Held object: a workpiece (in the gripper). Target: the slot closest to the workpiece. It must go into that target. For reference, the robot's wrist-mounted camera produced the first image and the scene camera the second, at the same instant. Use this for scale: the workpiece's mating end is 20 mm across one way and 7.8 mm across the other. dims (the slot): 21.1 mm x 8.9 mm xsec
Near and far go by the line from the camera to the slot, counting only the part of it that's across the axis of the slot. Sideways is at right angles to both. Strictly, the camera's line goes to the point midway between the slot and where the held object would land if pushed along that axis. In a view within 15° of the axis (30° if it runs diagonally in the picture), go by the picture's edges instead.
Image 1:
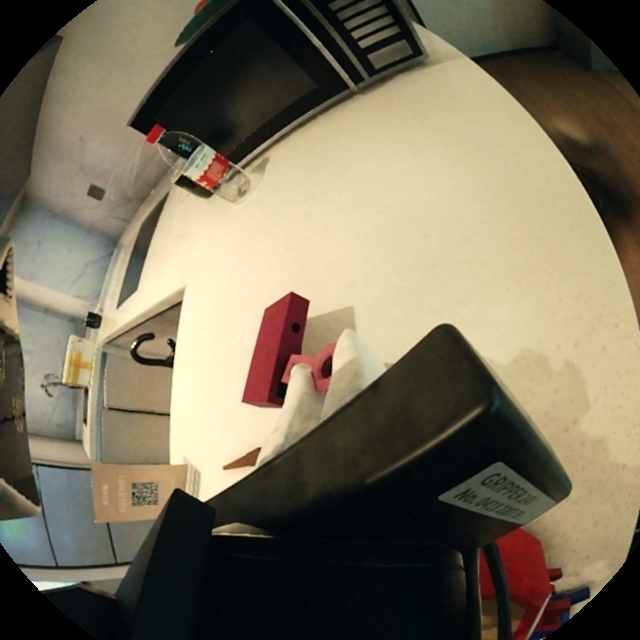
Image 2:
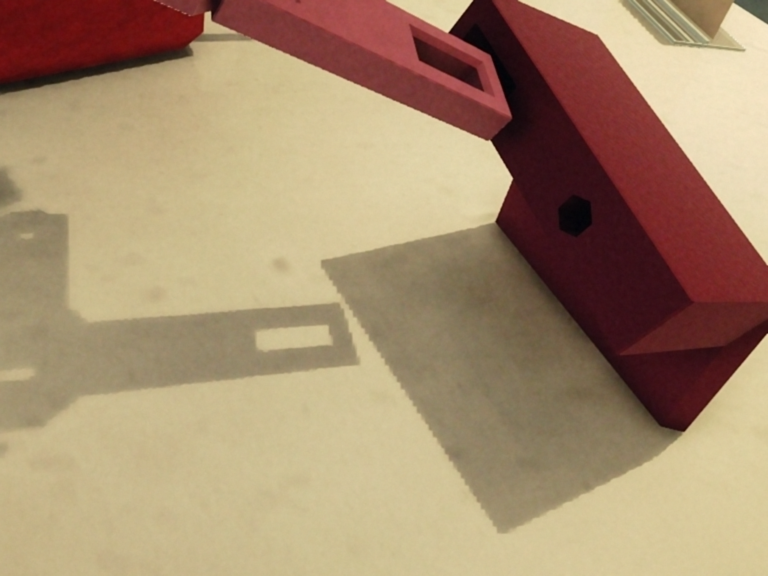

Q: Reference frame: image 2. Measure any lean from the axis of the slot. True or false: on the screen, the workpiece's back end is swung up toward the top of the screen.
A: True
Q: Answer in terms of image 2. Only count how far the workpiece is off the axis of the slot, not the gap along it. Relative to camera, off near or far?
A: Near
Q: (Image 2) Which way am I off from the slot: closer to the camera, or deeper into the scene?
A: Closer to the camera.
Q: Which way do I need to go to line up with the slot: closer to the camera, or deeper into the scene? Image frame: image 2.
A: Deeper into the scene.
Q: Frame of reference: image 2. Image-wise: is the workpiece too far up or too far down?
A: Too far down
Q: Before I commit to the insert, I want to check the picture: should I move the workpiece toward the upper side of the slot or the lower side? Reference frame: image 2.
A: Move it toward the upper side in the picture.
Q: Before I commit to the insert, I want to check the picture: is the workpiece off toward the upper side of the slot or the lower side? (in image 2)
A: It's off toward the lower side in the picture.
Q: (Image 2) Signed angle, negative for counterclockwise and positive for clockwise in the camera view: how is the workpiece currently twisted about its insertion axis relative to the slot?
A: 4°
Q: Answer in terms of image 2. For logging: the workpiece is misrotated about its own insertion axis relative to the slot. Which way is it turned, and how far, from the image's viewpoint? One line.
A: clockwise 4 degrees
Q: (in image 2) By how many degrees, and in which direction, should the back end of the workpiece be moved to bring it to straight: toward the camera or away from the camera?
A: 11°, toward the camera
